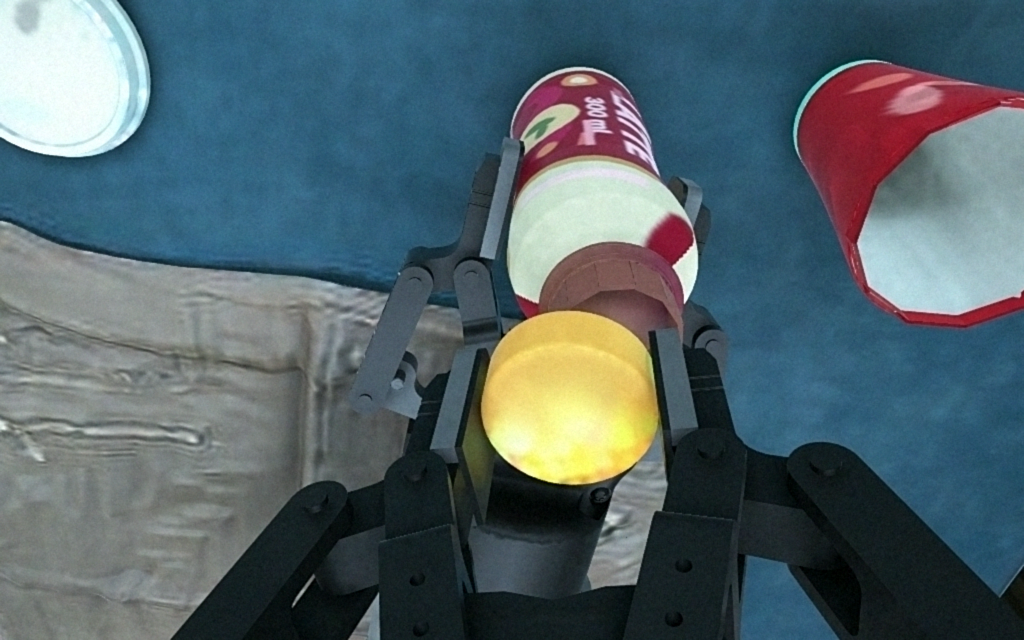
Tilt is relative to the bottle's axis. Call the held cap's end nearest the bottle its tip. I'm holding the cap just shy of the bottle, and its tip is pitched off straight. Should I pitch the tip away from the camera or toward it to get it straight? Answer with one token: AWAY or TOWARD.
TOWARD
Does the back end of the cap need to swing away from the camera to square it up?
Yes
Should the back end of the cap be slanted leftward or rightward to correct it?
It should be slanted rightward.
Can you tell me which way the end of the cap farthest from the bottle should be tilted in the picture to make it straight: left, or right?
Right
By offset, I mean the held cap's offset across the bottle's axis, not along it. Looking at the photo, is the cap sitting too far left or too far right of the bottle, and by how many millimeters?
Too far left, 12 mm
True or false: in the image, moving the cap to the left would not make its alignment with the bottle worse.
False
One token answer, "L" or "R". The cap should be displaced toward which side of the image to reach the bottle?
R
